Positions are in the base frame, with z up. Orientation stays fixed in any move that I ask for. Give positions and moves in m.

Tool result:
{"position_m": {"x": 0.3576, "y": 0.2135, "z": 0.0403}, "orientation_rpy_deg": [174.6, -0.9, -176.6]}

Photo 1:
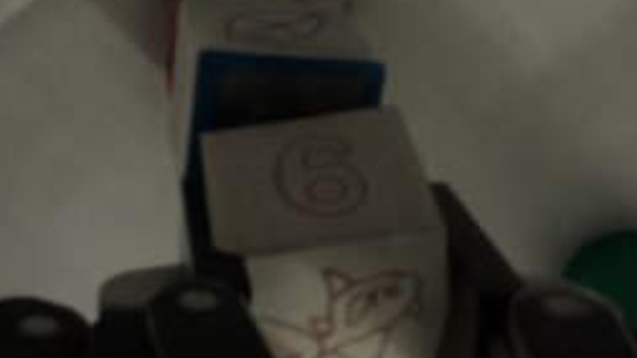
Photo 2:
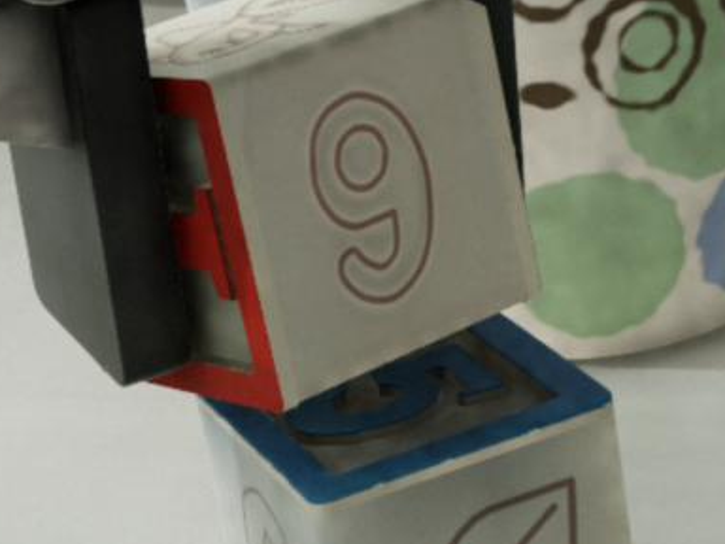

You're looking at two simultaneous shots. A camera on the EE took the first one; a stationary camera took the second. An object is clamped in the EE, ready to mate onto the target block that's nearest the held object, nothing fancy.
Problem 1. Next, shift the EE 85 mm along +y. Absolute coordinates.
{"x": 0.3576, "y": 0.2985, "z": 0.0403}
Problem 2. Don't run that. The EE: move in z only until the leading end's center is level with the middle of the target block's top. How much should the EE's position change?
{"x": 0.0000, "y": 0.0000, "z": -0.0039}
